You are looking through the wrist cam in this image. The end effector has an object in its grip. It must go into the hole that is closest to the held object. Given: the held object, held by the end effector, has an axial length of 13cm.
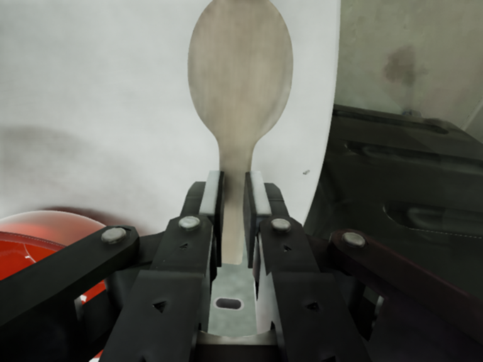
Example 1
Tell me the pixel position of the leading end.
(229, 261)

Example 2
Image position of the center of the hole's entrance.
(228, 303)

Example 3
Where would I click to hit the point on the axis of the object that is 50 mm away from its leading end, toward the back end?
(232, 201)

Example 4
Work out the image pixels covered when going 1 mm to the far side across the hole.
1.6

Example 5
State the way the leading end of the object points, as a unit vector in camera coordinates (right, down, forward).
[-0.06, 0.75, 0.66]

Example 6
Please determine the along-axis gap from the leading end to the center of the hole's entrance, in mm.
21.3 mm

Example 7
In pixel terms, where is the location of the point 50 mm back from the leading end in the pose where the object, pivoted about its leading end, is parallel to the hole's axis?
(230, 193)

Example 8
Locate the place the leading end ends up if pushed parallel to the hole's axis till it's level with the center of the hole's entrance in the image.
(229, 283)

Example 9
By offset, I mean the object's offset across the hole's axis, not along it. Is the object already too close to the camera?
No

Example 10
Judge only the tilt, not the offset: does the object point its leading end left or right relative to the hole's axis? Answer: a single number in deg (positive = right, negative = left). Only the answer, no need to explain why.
-1

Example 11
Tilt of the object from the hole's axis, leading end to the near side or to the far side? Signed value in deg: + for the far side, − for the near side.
6

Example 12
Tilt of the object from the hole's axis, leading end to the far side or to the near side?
far side

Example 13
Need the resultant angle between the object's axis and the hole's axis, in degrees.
7 degrees
